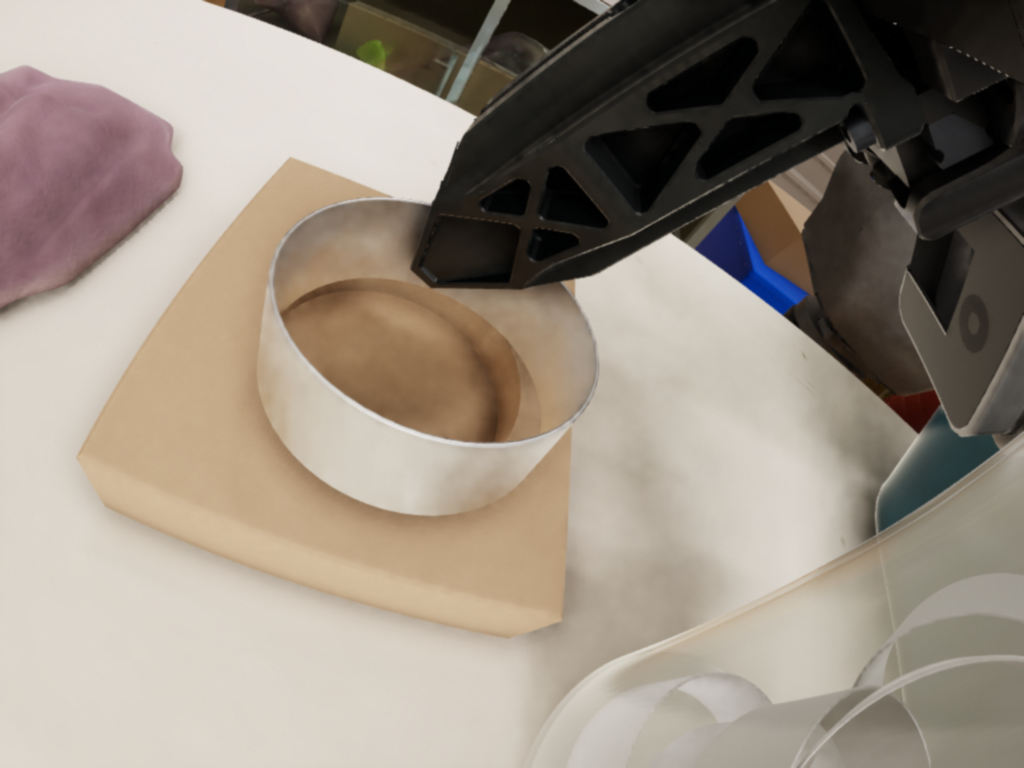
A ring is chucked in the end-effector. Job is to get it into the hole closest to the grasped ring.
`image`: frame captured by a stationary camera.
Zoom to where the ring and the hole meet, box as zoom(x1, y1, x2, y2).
zoom(0, 70, 630, 700)
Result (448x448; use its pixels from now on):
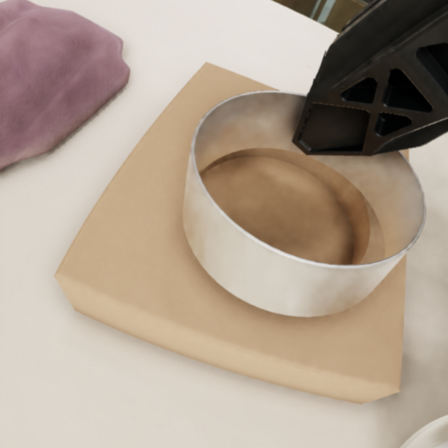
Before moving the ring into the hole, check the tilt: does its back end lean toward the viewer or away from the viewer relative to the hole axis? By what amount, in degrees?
away, 5 deg
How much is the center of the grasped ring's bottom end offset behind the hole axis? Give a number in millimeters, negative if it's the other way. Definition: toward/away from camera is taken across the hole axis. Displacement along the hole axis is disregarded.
-10.5
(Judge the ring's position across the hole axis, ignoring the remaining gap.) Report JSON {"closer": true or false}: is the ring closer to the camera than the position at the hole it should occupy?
{"closer": true}
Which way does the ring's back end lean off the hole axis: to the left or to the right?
left
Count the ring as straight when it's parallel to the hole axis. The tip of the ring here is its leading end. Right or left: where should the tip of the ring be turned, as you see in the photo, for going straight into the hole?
left
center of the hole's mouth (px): (282, 202)
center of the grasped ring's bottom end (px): (291, 218)
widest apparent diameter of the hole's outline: 194 px
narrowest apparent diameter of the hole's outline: 151 px
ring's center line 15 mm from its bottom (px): (313, 169)
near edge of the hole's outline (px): (242, 281)
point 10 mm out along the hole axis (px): (294, 177)
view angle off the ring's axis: 43 deg
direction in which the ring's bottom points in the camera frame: [-0.42, 0.62, 0.66]
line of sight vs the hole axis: 40 deg
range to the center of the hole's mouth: 9.6 cm
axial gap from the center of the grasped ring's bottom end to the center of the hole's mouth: 8.9 mm
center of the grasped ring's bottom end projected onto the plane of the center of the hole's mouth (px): (280, 239)
